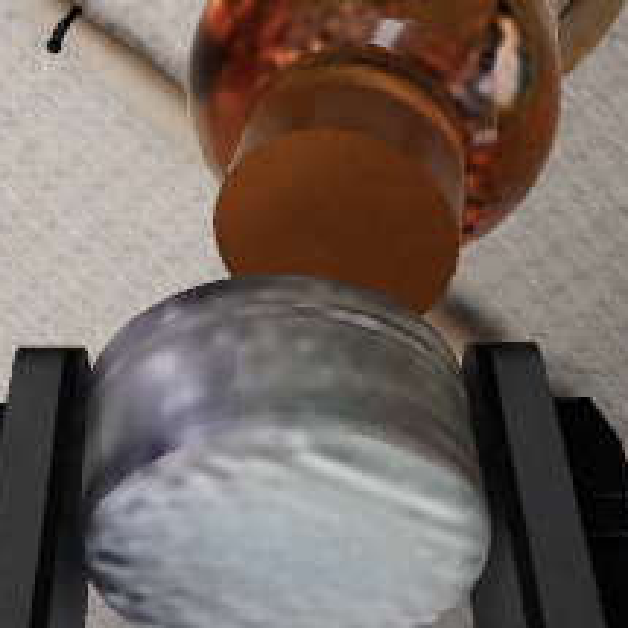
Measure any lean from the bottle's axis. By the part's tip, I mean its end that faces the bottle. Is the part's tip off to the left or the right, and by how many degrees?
The left, 15°
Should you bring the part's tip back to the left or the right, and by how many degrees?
The right, 15°
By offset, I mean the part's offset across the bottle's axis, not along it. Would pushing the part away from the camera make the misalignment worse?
No
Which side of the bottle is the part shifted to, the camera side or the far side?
The camera side, 3 mm.
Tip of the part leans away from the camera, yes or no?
No
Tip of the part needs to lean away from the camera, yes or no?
Yes
